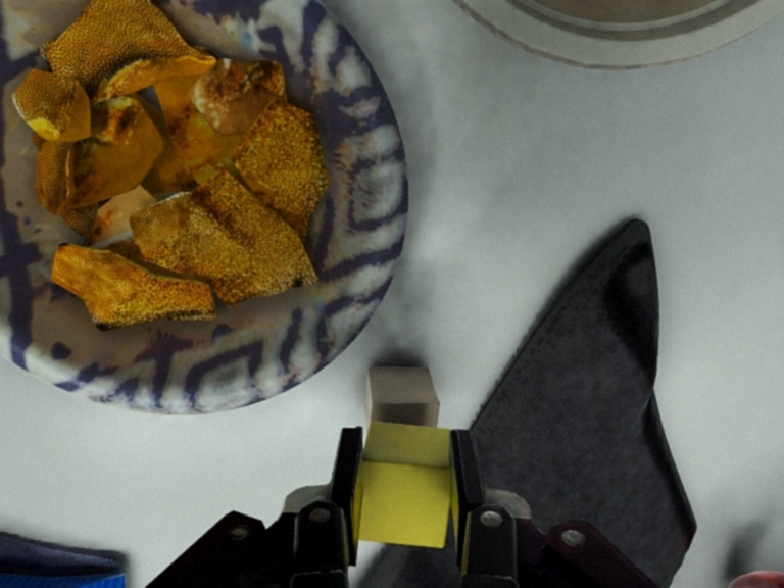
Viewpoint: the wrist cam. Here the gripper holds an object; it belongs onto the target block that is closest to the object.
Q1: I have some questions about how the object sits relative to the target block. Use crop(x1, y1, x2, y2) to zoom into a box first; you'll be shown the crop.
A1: crop(320, 350, 540, 570)
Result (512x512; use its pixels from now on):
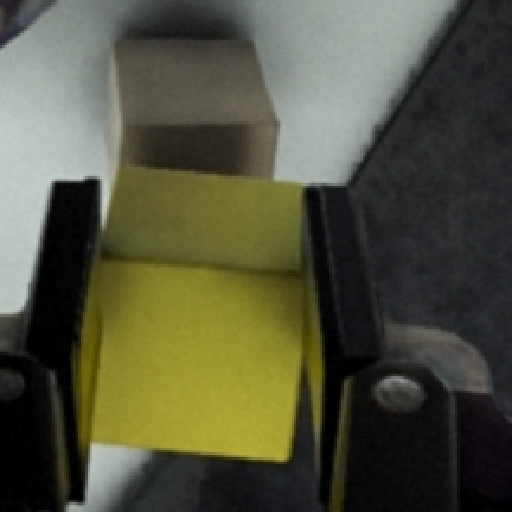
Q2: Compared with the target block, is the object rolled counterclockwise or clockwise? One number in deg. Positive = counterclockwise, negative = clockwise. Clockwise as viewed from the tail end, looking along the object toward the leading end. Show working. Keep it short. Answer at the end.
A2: Across its leading end, its midline runs from [107, 248] to [296, 266]
Matched to the target block, that would run from [107, 250] to [296, 265]
So it's rolled about 1° clockwise
Final answer: -1
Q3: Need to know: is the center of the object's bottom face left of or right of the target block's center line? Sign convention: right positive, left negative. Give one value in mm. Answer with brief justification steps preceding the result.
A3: Leading end at [202, 257], target block at [196, 179]
Gap along the axis ≈ 18.3 mm
Pushed straight on, it lands at [185, 189]
Its miss has a component of 13.1 px left
Scale that way ≈ 5.92 px/mm
Offset = 13.1 / 5.92 = 2.2 mm
Final answer: -2.2
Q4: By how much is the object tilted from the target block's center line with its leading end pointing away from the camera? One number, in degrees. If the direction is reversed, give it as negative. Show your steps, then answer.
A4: If it were straight, the object would be seen about 39° from end-on
It's seen about 29° from end-on
Its tail end leans 39 - 29 = 10° closer to the camera, so its leading end points farther from the camera
Final answer: 10
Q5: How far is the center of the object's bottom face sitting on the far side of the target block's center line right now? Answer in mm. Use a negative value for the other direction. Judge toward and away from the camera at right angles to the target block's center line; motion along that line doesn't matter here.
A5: 1.3
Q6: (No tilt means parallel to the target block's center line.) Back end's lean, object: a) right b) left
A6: b
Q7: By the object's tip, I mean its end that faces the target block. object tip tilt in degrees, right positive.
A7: 7
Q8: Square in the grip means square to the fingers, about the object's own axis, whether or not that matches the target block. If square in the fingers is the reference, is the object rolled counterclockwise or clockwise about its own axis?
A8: clockwise
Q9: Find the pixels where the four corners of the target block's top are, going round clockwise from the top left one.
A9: [121, 123], [282, 123], [268, 232], [112, 235]
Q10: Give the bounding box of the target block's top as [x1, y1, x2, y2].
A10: [112, 123, 282, 235]
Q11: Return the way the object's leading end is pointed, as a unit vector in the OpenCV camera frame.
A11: [0.02, -0.23, 0.97]
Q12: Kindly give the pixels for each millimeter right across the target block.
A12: 5.9
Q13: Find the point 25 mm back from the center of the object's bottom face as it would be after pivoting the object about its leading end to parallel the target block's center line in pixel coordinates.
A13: [229, 370]
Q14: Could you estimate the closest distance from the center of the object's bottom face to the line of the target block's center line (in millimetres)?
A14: 2.6 mm
